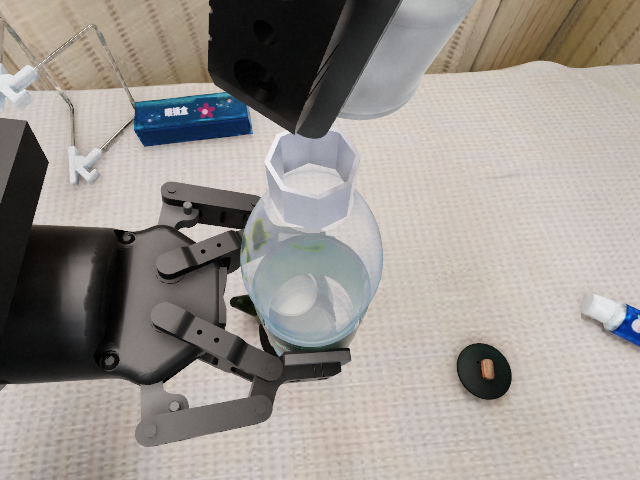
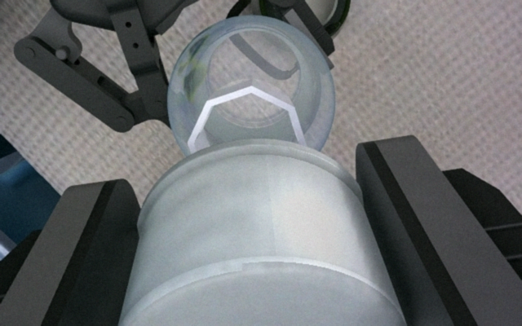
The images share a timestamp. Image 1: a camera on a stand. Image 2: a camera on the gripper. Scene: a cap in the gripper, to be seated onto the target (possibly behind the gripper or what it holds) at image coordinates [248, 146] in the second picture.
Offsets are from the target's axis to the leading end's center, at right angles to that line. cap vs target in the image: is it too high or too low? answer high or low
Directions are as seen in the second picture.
low
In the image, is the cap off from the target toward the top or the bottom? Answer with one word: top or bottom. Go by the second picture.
bottom
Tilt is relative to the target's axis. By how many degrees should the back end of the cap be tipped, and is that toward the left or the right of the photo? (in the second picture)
2°, toward the left.
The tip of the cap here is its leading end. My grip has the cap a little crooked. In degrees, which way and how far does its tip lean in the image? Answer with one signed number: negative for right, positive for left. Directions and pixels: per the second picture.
2°
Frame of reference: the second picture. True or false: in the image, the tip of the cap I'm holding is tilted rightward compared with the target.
False
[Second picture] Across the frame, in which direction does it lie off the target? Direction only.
right
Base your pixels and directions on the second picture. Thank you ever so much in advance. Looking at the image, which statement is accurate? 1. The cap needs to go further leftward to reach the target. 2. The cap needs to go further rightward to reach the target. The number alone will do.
1
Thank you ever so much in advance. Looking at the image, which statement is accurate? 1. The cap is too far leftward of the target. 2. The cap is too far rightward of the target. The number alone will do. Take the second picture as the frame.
2
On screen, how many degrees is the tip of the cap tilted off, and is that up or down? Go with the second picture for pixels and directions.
17°, up
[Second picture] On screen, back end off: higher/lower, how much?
Lower, 17°
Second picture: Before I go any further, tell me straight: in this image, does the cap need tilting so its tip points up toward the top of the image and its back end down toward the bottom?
No
